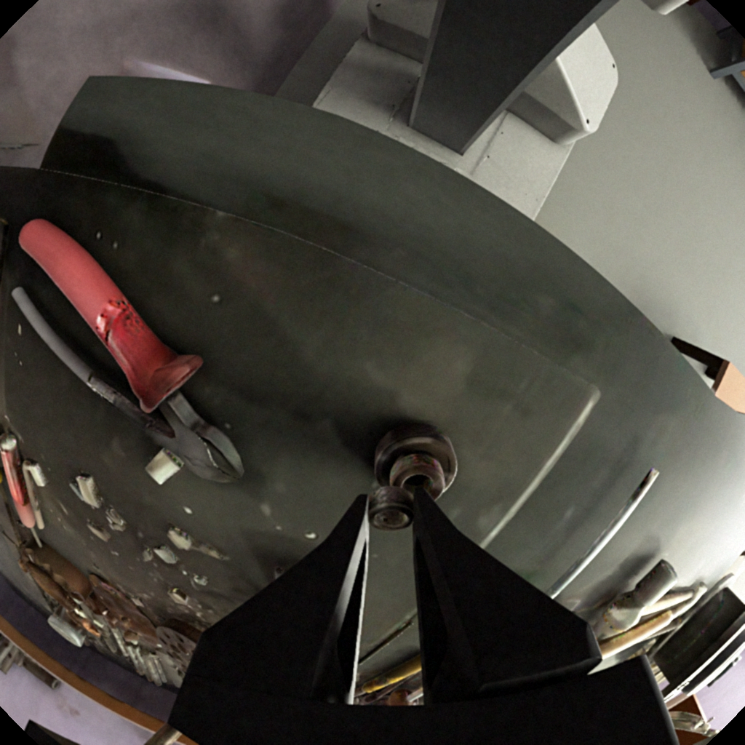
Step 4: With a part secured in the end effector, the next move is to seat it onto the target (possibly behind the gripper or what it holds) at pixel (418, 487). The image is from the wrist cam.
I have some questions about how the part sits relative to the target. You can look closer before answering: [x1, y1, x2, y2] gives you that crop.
[320, 420, 500, 600]
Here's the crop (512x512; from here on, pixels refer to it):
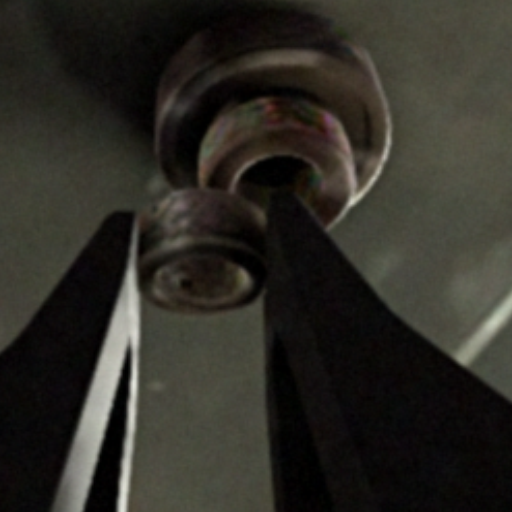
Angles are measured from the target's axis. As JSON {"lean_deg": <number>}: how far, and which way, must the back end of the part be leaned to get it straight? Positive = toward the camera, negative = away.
{"lean_deg": 11}
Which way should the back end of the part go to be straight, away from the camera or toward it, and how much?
Toward the camera, 11 degrees.
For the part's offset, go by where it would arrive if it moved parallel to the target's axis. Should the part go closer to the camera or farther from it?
Closer
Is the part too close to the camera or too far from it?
Too far
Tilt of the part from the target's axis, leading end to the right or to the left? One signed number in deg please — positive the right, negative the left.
2
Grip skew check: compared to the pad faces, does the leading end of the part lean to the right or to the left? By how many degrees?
0°
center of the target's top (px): (279, 193)
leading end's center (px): (201, 224)
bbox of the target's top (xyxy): [200, 131, 356, 249]
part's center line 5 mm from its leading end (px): (201, 258)
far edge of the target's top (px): (281, 249)
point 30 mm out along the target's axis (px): (303, 382)
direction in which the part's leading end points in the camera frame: [0.04, -0.53, 0.85]
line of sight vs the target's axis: 40°
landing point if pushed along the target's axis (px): (201, 214)
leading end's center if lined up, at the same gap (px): (280, 203)
